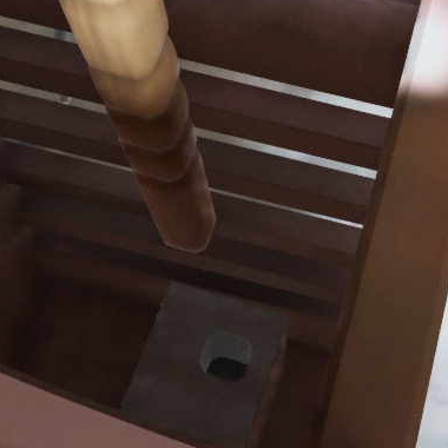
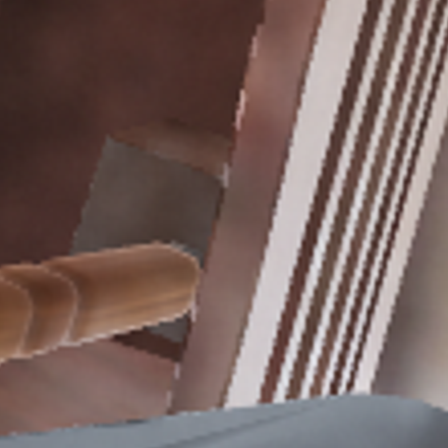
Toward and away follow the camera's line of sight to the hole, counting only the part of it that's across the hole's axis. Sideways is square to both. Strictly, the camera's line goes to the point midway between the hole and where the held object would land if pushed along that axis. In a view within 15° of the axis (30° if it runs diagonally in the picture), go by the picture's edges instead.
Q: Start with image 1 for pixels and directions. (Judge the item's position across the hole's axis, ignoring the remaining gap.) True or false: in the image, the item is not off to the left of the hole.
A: False
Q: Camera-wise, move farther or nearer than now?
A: Nearer
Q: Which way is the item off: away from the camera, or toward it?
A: away
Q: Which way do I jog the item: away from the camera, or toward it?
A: toward
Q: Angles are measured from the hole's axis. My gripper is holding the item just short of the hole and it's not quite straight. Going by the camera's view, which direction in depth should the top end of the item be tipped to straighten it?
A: Away from the camera
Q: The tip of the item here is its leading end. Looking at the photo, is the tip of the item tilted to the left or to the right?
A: To the right.
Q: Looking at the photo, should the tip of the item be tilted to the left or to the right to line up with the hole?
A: To the left.
